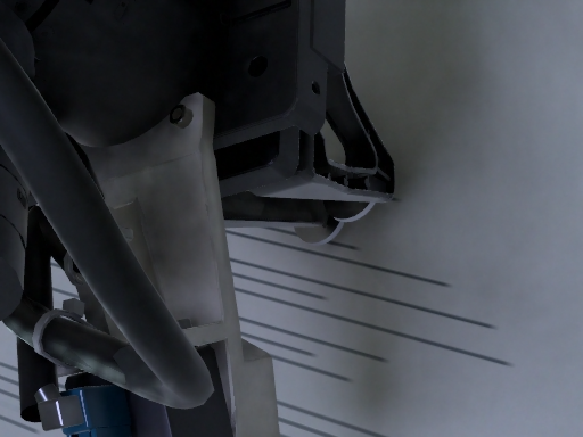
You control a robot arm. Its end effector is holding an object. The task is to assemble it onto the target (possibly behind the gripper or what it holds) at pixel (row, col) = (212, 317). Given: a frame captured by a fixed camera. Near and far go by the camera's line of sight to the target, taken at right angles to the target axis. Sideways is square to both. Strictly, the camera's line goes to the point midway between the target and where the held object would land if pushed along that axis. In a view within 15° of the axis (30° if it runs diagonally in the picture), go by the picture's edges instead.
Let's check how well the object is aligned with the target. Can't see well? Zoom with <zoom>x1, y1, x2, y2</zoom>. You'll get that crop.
<zoom>230, 60, 480, 310</zoom>
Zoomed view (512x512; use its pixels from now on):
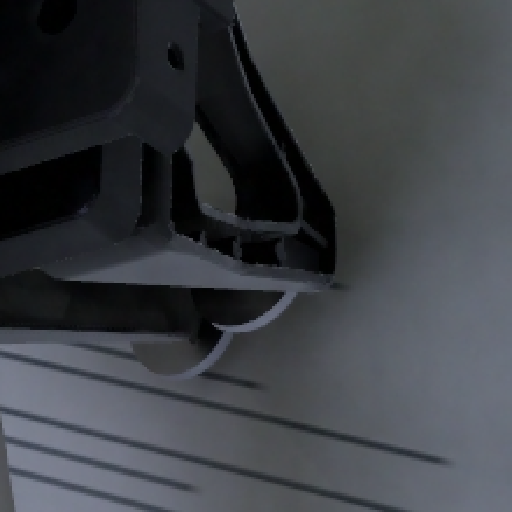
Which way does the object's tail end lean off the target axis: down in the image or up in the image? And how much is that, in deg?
up, 6.0°
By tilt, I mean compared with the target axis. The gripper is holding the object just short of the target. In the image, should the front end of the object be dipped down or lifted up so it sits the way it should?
up
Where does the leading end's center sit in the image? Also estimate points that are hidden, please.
[255, 273]
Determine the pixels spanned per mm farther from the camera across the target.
4.8
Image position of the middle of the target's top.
[179, 313]
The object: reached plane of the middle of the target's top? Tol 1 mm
yes
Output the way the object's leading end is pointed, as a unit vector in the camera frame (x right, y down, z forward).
[0.57, 0.39, 0.72]
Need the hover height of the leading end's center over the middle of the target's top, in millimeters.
0.9 mm
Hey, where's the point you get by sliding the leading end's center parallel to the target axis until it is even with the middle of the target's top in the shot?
[259, 275]
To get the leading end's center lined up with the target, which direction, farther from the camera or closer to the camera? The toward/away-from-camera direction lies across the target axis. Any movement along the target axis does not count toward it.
farther
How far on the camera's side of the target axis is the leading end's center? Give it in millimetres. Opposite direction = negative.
11.2
